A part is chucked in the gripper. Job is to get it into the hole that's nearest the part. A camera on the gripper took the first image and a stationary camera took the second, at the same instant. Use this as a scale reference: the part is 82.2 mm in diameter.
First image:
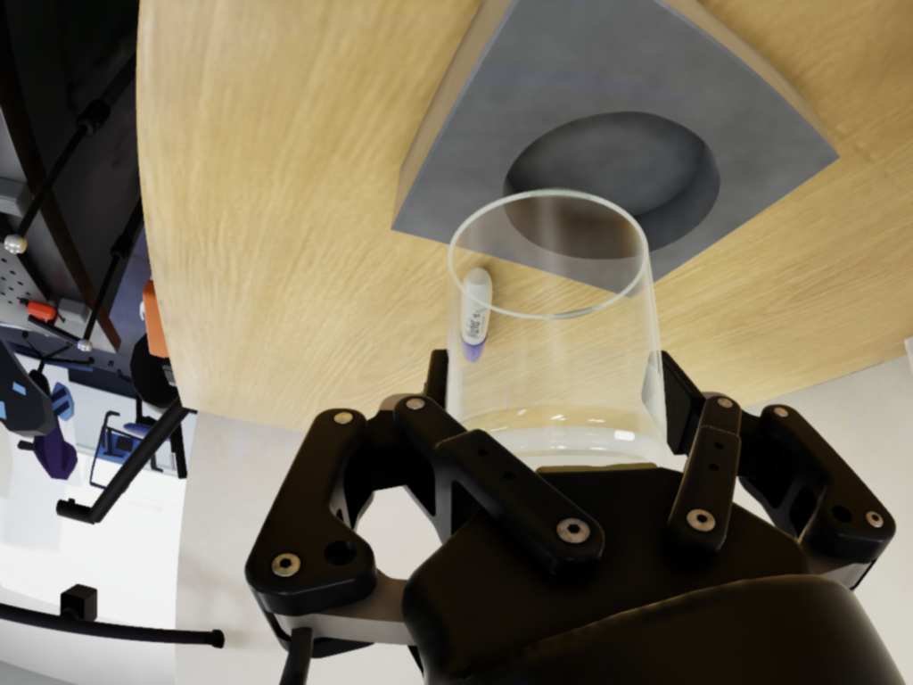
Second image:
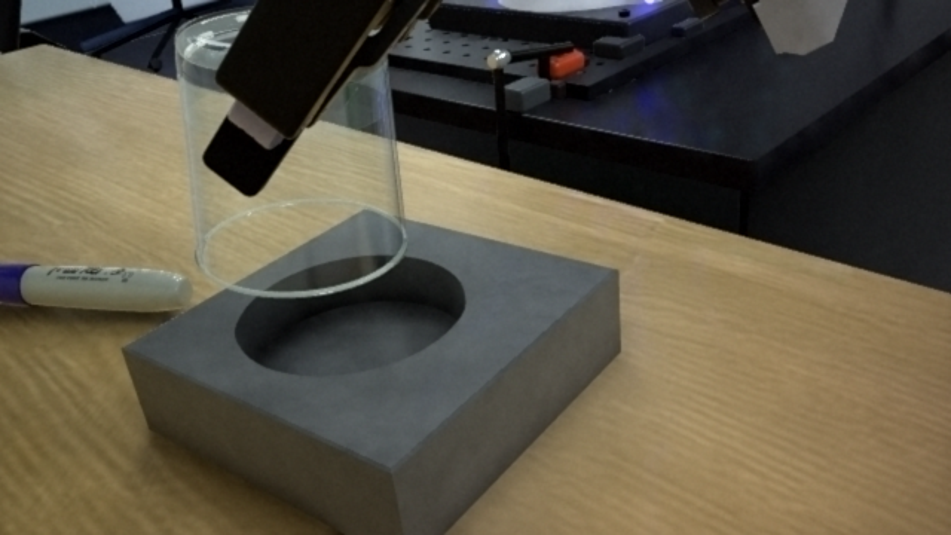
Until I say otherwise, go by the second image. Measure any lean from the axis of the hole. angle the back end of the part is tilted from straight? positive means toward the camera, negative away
+2°
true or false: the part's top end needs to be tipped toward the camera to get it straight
false
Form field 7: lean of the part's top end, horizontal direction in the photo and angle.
Right, 5°
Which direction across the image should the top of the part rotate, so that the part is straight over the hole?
Left
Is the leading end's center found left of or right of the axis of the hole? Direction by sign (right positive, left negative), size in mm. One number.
-13
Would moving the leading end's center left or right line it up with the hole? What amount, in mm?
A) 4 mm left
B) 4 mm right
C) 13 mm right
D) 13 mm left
C
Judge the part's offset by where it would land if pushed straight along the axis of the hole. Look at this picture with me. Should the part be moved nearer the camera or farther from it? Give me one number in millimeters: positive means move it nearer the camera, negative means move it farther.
+32 mm
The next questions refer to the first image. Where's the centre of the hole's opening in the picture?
(614, 198)
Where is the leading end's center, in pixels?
(549, 261)
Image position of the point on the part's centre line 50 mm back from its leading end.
(555, 373)
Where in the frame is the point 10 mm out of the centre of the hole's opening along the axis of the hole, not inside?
(618, 219)
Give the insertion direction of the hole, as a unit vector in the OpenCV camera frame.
[0.05, -0.92, 0.38]
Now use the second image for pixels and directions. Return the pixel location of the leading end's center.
(303, 247)
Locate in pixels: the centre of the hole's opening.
(351, 309)
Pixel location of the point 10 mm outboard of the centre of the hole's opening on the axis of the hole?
(346, 286)
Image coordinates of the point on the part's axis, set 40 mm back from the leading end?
(293, 153)
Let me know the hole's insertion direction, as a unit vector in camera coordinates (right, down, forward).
[0.10, 0.88, 0.47]
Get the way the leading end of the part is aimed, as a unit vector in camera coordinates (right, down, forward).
[0.00, 0.88, 0.48]
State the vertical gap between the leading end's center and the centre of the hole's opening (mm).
14 mm
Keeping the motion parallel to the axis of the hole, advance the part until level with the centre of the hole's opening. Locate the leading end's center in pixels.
(310, 277)
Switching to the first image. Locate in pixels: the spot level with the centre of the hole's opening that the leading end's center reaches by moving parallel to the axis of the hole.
(547, 234)
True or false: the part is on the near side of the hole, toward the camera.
False
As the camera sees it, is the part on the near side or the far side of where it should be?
the far side
